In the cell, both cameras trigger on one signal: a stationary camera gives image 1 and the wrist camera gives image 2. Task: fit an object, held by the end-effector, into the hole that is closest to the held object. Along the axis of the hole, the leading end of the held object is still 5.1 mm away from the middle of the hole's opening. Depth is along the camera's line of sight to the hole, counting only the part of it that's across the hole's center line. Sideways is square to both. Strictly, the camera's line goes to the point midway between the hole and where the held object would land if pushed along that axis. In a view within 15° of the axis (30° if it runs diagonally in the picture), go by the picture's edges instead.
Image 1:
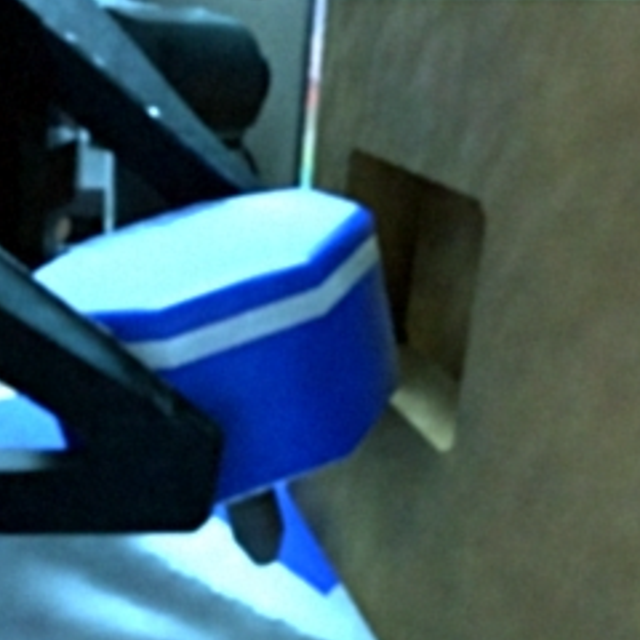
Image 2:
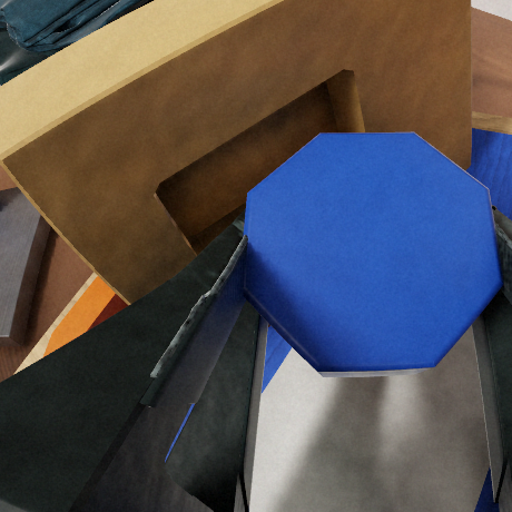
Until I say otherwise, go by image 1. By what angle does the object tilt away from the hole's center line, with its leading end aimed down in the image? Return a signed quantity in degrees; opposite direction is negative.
-18
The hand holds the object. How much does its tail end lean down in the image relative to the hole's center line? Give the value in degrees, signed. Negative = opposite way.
18
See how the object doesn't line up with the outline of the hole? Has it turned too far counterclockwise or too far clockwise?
counterclockwise
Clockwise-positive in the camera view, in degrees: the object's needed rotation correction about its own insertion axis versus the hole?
2°
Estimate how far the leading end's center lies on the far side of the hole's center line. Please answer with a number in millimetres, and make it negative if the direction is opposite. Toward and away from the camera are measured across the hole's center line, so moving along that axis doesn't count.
0.1
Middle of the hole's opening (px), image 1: (394, 285)
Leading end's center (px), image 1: (358, 287)
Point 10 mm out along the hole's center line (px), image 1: (323, 285)
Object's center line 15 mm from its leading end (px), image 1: (255, 323)
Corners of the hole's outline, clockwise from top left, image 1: (349, 144), (489, 203), (449, 460), (330, 340)
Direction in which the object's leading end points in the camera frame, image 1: [0.93, -0.34, 0.14]
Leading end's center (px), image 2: (290, 188)
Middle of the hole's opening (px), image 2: (277, 175)
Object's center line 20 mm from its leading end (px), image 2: (361, 253)
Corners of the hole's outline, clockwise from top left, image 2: (149, 189), (352, 64), (371, 161), (210, 274)
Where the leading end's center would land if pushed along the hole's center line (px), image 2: (277, 176)
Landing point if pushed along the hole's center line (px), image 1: (393, 287)
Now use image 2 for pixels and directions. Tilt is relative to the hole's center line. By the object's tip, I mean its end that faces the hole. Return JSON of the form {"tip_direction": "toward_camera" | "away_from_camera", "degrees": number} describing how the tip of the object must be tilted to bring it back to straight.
{"tip_direction": "away_from_camera", "degrees": 18}
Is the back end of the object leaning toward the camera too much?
No
